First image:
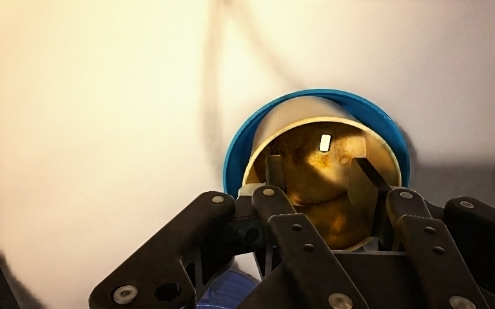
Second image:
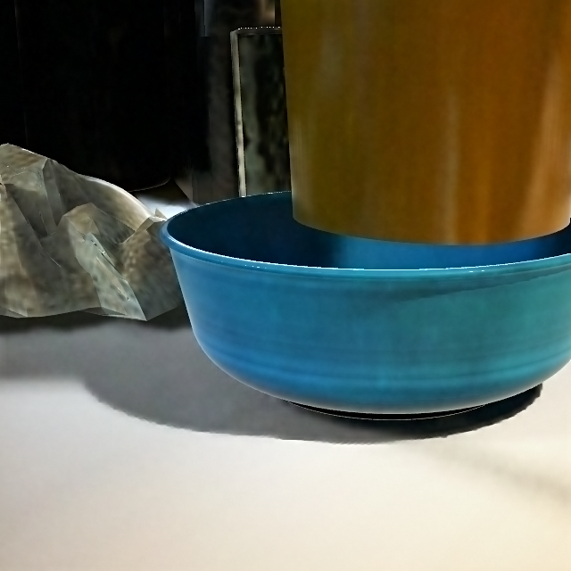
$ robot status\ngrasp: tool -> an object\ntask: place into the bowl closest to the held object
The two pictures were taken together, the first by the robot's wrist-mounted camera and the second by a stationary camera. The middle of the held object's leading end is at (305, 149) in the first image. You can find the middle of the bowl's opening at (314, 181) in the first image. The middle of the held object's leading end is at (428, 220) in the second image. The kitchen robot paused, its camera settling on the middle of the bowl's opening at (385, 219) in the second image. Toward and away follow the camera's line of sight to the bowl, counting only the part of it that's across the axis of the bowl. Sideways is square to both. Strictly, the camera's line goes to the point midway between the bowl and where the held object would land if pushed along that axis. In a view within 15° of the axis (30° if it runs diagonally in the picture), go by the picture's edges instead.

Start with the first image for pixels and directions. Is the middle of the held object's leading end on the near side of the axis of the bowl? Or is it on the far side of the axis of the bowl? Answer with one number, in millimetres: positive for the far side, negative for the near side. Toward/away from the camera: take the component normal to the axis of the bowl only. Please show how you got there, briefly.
The first image: leading end at (305, 149), bowl at (314, 181)
The second image: leading end at (428, 220), bowl at (385, 219)
Let g be the gap along the axis, d the offset away from the first image's camera, and s the offset to the right in the first image
s ≈ 1.3 mm
In the first image it looks -20.0 mm out along the axis: 0.46 g + 0.89 d - 0.01 s = -20.0
In the second image it looks -0.3 mm out along the axis: 0.98 g + 0.16 d - 0.08 s = -0.3
Solving: g = 3.8 mm, d = -24.4 mm
Answer: -24.4
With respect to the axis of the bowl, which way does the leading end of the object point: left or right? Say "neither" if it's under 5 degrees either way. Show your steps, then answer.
Leading end at (305, 149)
50 mm back along its center line: (318, 189)
If it were straight, that would be at (319, 187)
The difference has a component of 1.6 px left
At about 2.19 px/mm, that's 1.6 / 2.19 = 0.7 mm
Its tail end leans asin(0.7 / 50) = 1° that way, so its leading end points right
Answer: neither
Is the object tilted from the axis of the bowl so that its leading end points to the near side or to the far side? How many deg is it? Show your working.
If it were straight, the object would be seen about 22° from end-on
It's seen about 23° from end-on
Its tail end leans 23 - 22 = 1° to the far side, so its leading end points to the near side
Answer: 1 degree to the near side
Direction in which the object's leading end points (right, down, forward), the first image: [0.04, -0.39, 0.92]
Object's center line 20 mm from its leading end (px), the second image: (430, 135)
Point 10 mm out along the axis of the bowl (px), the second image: (386, 181)
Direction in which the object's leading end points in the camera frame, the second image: [0.01, 0.98, 0.22]
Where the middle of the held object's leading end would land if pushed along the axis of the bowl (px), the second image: (428, 236)
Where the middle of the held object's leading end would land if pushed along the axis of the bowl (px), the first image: (305, 147)
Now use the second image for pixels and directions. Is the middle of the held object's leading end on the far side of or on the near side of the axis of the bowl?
Near side
